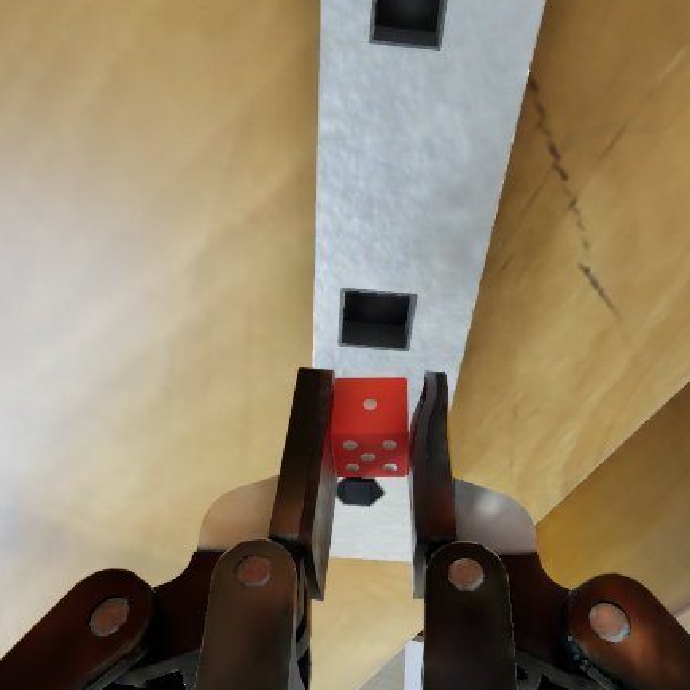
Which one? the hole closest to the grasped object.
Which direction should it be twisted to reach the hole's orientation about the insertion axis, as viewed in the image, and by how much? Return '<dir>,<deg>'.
clockwise,6

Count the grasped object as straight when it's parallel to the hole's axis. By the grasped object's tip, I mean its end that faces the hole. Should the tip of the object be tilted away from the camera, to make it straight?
Yes

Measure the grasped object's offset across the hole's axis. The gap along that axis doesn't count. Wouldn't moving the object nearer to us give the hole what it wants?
Yes
